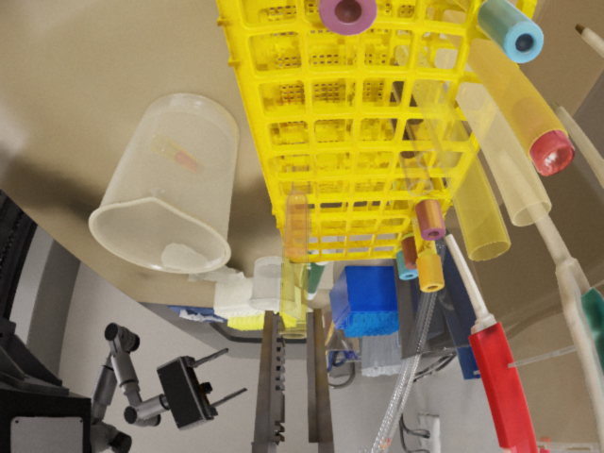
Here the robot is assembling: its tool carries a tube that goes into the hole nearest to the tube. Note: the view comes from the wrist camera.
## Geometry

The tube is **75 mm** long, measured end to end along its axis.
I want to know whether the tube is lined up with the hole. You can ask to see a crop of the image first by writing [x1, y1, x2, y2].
[220, 150, 360, 290]
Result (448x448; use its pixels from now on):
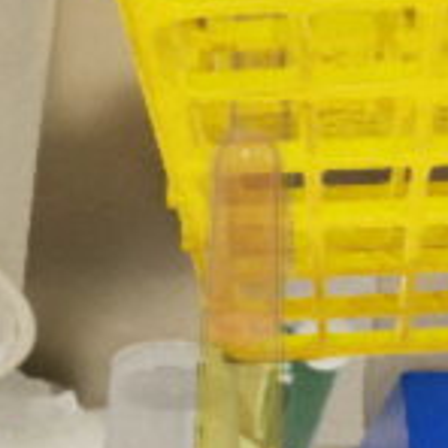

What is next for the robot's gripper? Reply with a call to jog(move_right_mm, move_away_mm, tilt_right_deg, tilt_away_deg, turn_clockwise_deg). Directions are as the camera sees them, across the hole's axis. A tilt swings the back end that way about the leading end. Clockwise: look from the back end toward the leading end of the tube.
jog(0.1, 2.7, 1, 2, 0)

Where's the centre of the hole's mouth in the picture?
(249, 135)

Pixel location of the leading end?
(249, 133)

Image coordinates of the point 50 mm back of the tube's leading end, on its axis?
(239, 417)

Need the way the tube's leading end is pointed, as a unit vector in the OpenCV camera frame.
[0.02, -0.85, 0.53]

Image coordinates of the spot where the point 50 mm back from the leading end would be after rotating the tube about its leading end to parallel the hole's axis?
(247, 422)

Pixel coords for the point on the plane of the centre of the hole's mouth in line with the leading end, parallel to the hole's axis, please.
(249, 125)

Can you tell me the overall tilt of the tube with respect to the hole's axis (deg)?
2 degrees
